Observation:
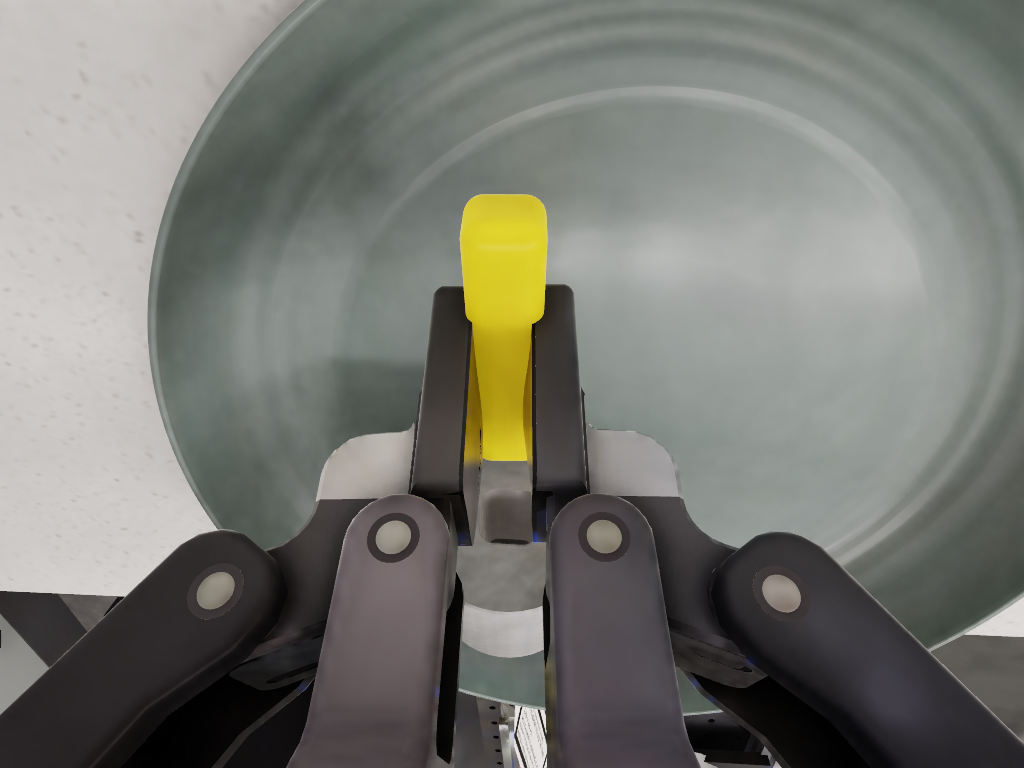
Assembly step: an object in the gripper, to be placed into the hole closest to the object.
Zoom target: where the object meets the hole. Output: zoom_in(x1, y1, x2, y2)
zoom_in(280, 210, 670, 600)
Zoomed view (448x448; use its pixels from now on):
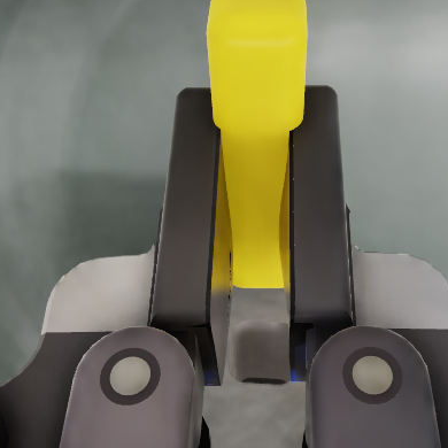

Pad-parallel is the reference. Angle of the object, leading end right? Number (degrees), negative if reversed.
0

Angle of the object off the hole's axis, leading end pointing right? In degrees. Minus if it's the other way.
0

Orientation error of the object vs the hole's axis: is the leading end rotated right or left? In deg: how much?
0°

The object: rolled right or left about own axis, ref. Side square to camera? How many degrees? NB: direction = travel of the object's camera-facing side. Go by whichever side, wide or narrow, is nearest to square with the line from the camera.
left, 2°

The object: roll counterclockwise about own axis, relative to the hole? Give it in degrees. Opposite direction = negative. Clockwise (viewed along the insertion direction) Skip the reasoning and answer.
3

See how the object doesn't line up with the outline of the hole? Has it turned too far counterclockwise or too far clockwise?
counterclockwise

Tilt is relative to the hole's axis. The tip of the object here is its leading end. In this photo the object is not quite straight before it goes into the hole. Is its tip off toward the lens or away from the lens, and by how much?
Toward the lens, 5°

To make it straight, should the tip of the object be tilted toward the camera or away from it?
The tip should be tilted 5° away from the camera.

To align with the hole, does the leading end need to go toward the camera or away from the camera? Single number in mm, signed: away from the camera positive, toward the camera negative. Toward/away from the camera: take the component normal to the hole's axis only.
-2.5

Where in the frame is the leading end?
[261, 266]

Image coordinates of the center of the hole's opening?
[262, 351]

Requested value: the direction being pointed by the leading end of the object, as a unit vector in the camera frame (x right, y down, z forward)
[0.00, 0.68, 0.73]

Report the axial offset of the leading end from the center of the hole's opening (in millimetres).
30.0 mm

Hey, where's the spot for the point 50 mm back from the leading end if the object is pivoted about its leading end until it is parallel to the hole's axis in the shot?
[257, 42]

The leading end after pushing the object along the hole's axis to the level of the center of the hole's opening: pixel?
[262, 340]
